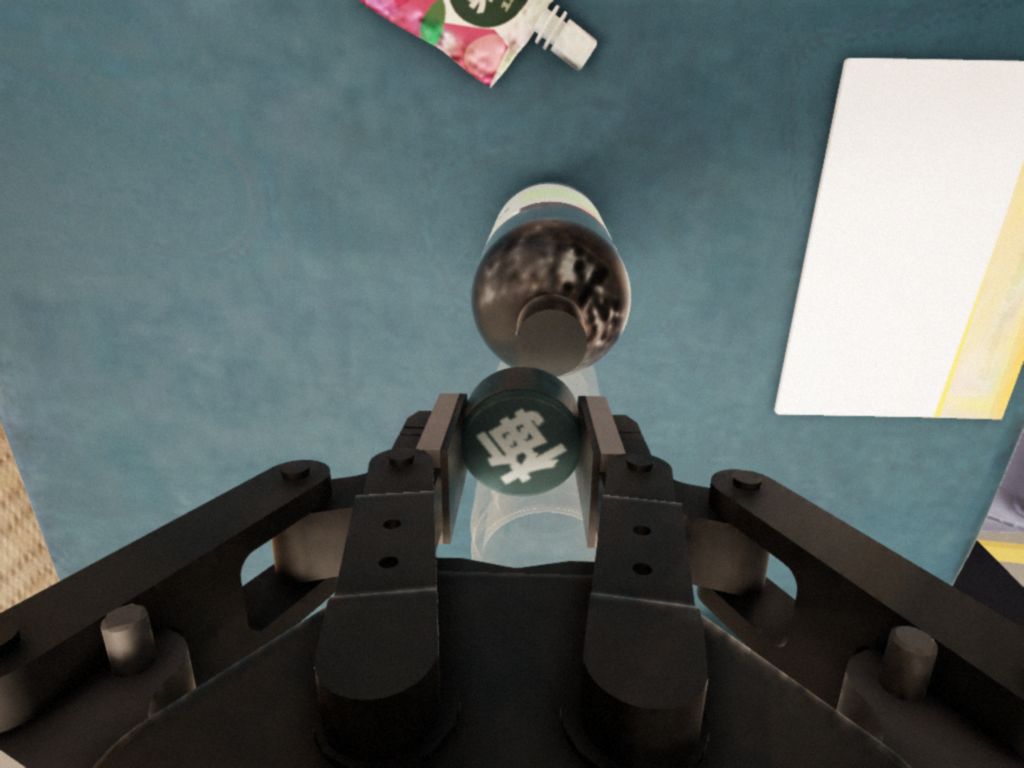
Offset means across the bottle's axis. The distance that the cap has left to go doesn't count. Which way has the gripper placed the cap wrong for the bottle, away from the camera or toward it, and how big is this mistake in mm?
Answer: Away from the camera, 1.7 mm.
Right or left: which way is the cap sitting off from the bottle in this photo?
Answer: left
